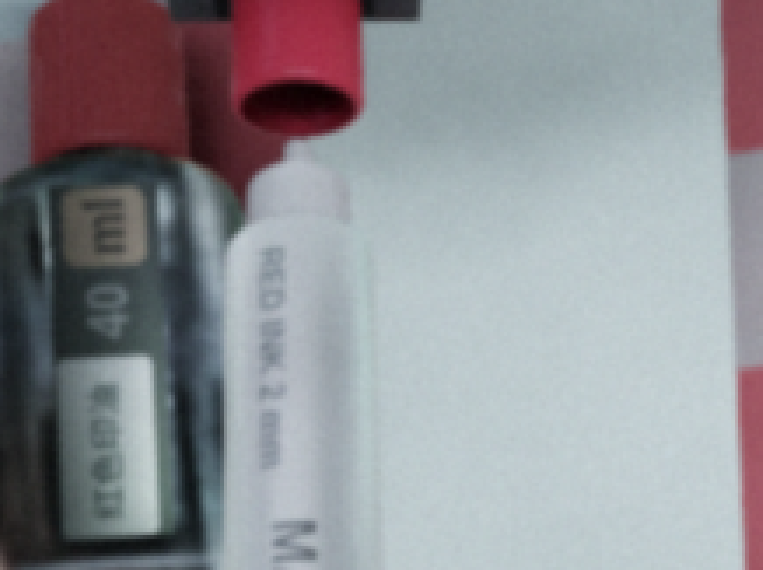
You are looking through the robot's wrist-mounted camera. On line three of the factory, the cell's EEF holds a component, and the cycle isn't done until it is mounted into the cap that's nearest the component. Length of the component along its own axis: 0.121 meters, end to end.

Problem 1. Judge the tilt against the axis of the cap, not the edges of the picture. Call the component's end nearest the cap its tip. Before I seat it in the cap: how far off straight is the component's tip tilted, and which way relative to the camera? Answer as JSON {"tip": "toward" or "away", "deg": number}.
{"tip": "away", "deg": 14.1}
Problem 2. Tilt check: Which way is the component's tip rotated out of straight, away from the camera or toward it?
The tip is rotated 14.1° away from the camera.
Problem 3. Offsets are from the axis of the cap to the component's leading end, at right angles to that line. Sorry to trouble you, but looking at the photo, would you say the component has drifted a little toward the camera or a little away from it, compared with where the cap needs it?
toward
